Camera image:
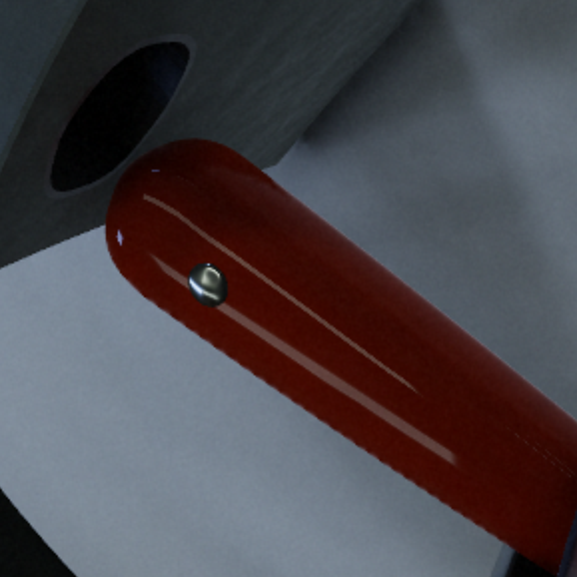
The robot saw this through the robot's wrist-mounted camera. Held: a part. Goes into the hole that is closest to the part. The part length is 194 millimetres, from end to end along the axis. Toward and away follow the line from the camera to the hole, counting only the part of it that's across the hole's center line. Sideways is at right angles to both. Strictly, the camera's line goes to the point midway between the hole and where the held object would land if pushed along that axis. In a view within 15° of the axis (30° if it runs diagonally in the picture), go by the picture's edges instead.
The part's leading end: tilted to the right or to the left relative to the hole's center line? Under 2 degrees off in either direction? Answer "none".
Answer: left

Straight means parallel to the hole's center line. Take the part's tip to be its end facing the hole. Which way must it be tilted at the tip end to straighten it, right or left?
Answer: right

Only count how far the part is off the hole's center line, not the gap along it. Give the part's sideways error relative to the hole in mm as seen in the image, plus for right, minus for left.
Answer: -3.5 mm

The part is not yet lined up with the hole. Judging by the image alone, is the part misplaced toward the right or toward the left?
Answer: Toward the left

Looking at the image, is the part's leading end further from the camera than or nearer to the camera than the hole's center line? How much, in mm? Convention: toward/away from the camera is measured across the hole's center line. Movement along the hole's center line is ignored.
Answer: further, 6.9 mm
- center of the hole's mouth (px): (117, 118)
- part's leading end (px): (126, 180)
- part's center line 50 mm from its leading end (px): (493, 445)
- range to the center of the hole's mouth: 8.2 cm
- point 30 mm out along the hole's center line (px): (307, 326)
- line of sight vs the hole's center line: 62.9 degrees
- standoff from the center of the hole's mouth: 3.1 mm
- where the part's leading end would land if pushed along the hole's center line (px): (110, 161)
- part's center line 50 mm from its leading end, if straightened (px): (436, 510)
